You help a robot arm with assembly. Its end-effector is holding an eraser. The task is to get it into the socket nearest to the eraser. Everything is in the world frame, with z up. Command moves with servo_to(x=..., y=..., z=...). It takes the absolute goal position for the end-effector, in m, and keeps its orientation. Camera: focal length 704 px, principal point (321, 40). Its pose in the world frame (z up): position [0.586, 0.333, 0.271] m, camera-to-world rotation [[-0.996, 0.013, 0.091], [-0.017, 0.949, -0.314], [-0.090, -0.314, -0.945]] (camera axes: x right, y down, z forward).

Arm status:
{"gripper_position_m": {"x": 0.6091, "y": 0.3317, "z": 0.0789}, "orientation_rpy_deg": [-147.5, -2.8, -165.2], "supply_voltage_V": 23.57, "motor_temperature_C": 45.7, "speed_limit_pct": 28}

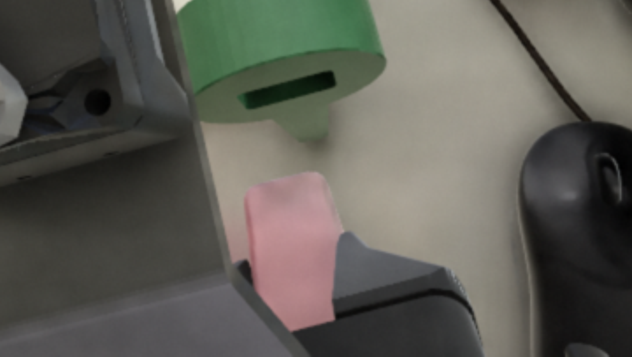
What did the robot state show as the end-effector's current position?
{"x": 0.6091, "y": 0.3317, "z": 0.0789}
